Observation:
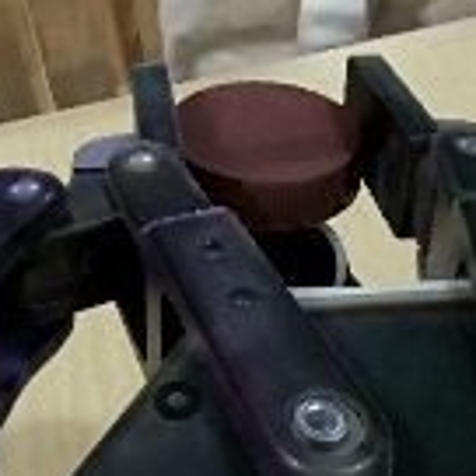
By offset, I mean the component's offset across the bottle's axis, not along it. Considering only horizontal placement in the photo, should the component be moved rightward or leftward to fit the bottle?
It should be moved leftward.
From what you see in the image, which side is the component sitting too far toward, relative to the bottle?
The right
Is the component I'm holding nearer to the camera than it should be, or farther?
It's farther than it should be.
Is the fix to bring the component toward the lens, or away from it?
Toward the lens, 6.3 mm.
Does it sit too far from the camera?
Yes.
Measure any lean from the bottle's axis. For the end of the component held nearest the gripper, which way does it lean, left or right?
right
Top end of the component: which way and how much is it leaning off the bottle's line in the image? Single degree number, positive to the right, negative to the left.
8°
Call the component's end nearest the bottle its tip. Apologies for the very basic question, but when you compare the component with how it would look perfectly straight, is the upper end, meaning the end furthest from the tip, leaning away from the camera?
Yes
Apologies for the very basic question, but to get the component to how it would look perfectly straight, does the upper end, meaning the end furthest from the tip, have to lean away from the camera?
No
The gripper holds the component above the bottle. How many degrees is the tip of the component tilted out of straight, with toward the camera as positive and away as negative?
+10°
